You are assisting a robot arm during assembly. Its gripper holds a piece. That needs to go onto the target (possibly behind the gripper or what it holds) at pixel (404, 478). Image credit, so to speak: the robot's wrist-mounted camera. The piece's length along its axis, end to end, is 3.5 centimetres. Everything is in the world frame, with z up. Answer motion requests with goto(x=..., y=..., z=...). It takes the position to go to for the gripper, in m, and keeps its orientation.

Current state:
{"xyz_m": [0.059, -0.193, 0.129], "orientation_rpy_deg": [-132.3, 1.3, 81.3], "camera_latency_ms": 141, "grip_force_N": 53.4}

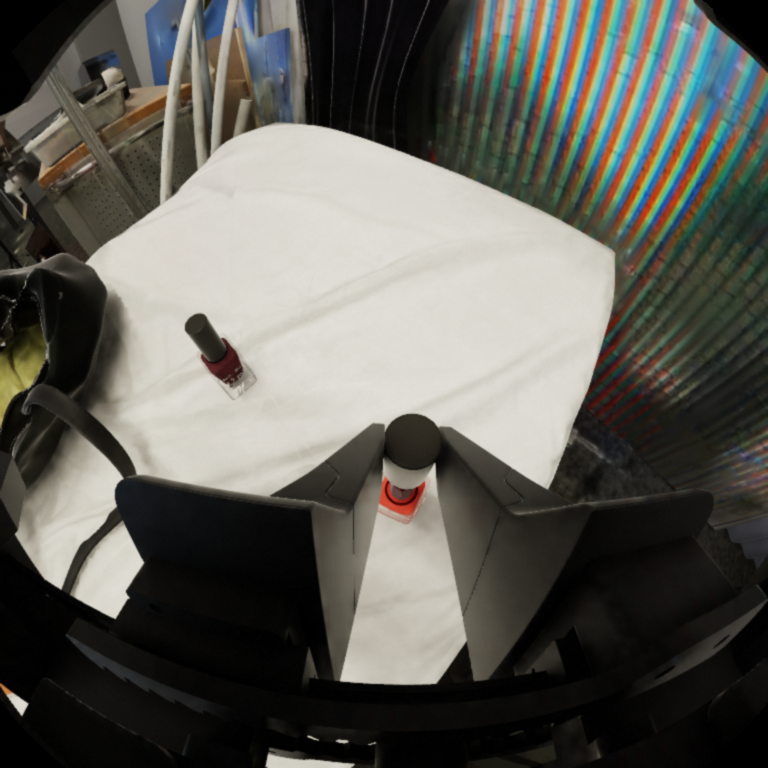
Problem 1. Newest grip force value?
53.4 N
